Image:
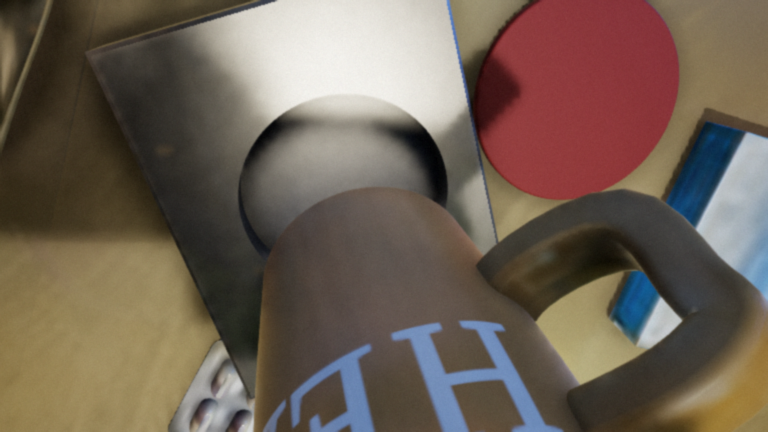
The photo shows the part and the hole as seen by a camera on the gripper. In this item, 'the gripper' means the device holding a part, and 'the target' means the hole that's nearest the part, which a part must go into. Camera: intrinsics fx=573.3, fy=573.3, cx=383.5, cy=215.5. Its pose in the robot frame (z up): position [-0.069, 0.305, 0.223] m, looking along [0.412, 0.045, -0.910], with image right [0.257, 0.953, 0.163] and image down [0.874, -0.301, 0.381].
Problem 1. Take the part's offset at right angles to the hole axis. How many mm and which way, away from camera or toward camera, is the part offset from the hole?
25.2 mm away from the camera.
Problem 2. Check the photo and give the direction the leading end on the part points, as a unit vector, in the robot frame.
[-0.18, -0.01, -0.98]
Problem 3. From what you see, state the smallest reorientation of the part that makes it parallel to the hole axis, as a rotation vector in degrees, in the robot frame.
[0, -10, 0]
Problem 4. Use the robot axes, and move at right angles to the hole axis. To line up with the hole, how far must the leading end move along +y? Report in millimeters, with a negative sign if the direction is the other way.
0.7
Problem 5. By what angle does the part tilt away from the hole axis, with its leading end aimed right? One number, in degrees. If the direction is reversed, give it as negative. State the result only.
-1
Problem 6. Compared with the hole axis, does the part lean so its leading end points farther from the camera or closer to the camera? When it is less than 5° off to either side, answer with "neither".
Closer
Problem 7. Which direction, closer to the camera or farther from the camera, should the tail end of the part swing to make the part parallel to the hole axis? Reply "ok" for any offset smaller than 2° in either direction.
Closer
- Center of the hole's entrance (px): [346, 198]
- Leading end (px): [367, 272]
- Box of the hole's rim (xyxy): [238, 93, 447, 290]
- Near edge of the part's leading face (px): [343, 189]
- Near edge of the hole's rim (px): [316, 97]
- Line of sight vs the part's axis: 40°
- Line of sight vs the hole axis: 22°
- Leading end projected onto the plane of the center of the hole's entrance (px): [362, 256]
